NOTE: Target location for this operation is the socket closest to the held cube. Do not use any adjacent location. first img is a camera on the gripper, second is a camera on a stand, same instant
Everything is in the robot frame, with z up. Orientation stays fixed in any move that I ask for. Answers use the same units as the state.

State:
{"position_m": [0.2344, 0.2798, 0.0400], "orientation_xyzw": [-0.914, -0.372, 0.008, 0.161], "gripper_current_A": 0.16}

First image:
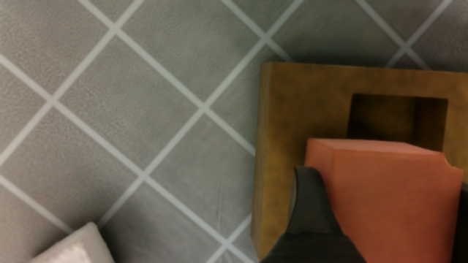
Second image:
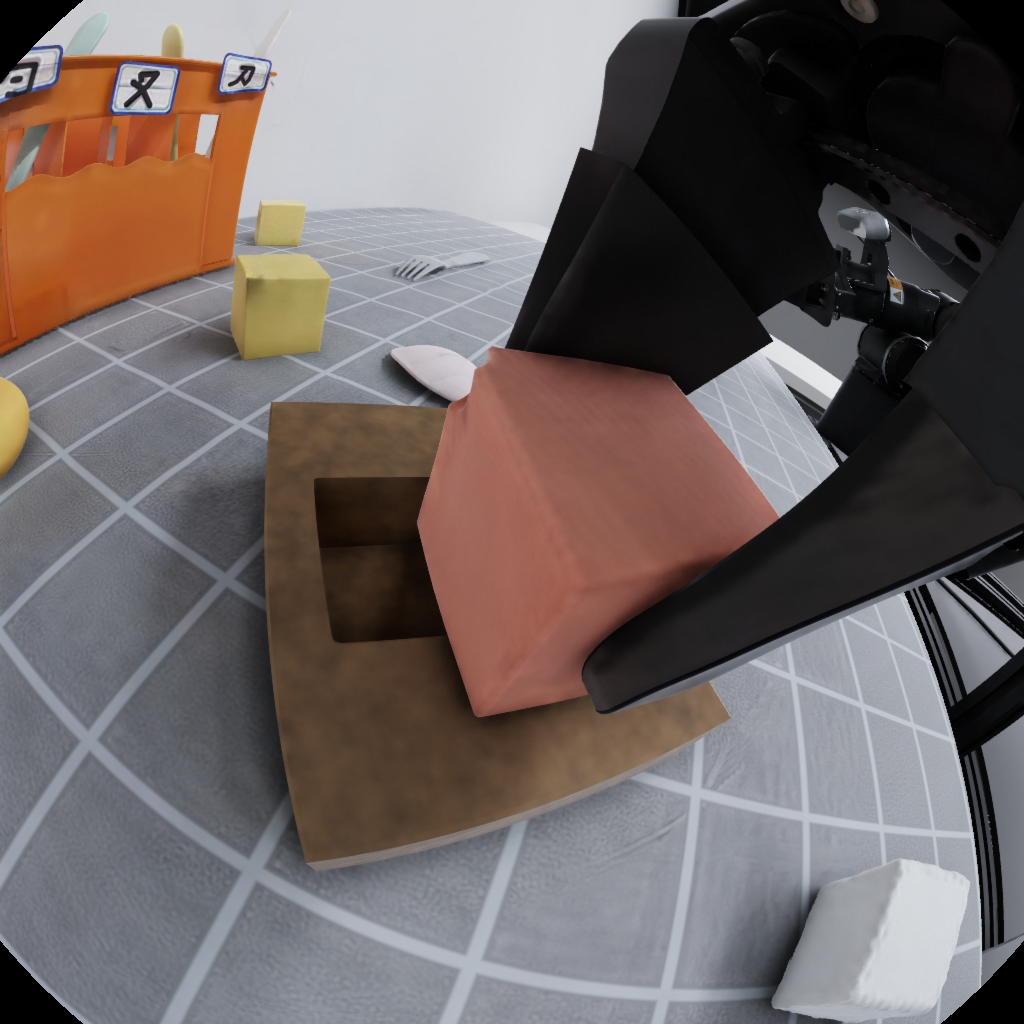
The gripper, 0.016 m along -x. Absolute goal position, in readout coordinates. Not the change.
[0.2184, 0.2798, 0.0400]
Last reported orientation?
[-0.914, -0.372, 0.008, 0.161]
